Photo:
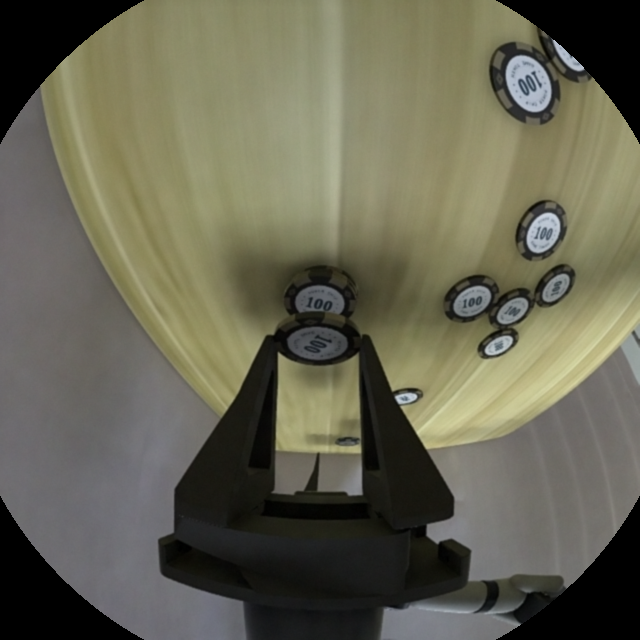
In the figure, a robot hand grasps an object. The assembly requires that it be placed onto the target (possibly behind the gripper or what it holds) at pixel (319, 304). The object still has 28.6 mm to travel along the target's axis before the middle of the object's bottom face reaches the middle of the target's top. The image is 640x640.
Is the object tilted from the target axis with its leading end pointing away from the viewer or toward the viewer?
Toward
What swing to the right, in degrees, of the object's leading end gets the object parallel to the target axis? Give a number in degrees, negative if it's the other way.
+1
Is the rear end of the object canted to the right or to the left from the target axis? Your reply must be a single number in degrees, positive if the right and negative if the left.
+1
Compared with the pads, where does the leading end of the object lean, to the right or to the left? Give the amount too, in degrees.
Can't tell exactly from this view: somewhere between 16° left and 17° right. A closer look or another angle would help.
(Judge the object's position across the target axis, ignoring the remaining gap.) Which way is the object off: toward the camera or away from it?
Toward the camera, 6.2 mm.
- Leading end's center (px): (317, 339)
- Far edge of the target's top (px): (318, 328)
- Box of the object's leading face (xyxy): [273, 310, 361, 360]
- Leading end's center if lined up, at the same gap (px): (316, 347)
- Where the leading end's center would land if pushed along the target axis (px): (320, 296)
